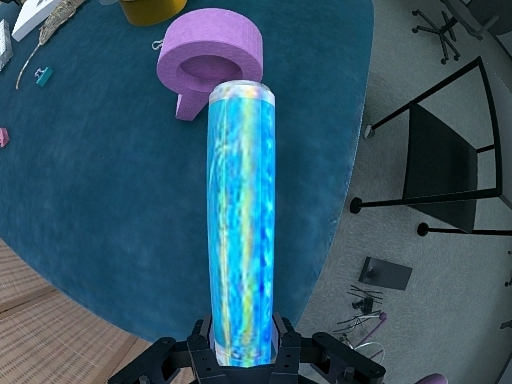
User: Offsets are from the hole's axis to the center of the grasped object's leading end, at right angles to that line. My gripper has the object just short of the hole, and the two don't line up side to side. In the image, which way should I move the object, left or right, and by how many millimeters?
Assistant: Left, 24.7 mm
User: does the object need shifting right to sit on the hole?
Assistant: no
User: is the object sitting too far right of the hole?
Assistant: yes
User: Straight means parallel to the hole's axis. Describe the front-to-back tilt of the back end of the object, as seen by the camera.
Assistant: Leaning away from the camera
